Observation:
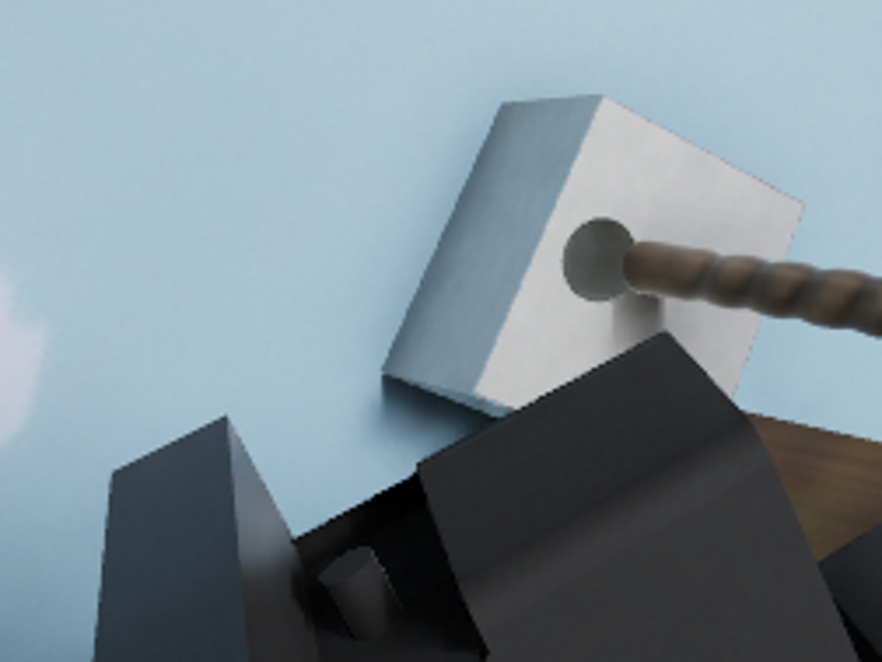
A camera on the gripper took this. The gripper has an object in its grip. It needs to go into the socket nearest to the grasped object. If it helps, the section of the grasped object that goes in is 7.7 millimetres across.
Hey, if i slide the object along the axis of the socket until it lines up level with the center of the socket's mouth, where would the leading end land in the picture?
(637, 265)
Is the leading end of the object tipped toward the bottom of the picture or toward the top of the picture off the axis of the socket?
Up
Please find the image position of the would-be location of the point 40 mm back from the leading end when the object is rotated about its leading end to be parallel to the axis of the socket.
(796, 279)
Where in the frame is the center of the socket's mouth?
(600, 260)
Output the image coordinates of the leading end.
(642, 265)
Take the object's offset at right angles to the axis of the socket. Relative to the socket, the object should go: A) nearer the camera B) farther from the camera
A
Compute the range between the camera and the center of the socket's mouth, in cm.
23.5 cm
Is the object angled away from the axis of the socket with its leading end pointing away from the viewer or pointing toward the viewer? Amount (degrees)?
Toward, 3°
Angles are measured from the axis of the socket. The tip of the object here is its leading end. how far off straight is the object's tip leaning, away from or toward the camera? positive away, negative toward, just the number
-3°
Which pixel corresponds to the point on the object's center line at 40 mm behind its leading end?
(806, 293)
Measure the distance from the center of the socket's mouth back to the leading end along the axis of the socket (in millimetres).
1.5 mm
